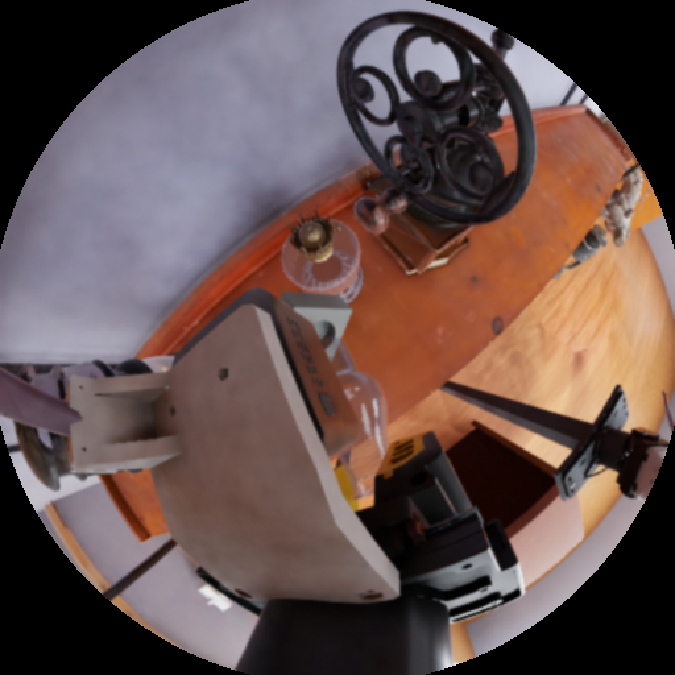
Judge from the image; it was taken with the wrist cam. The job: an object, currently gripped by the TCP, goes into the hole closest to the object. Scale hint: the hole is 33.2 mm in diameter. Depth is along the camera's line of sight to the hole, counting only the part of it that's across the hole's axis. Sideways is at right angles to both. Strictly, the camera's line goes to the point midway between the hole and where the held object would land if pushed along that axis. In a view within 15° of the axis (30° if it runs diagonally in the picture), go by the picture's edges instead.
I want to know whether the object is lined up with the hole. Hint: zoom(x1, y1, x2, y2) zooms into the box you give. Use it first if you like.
zoom(200, 250, 440, 490)
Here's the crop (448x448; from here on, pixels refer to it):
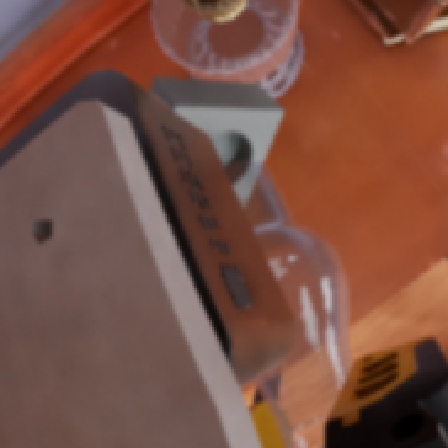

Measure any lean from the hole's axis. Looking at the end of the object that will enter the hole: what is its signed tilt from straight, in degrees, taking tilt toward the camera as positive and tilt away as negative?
5°

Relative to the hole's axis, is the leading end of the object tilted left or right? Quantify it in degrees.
Right, 15°

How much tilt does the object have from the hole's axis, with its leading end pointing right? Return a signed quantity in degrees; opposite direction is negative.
15

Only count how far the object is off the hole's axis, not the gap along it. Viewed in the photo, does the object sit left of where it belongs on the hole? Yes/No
No

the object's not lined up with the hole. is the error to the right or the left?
to the right

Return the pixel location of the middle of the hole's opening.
(217, 165)

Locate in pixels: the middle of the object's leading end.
(236, 181)

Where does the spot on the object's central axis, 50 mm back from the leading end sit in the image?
(277, 295)

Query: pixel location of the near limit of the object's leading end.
(222, 164)

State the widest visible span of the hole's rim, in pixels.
80 px

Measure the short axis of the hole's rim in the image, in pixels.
54 px

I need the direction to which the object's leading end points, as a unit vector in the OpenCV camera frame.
[-0.30, -0.76, 0.58]

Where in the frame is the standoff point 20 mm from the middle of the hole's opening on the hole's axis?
(240, 195)

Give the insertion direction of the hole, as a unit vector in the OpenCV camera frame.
[-0.49, -0.59, 0.64]

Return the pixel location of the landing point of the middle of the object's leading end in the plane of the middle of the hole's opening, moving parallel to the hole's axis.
(222, 162)

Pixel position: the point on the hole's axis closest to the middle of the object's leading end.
(231, 184)
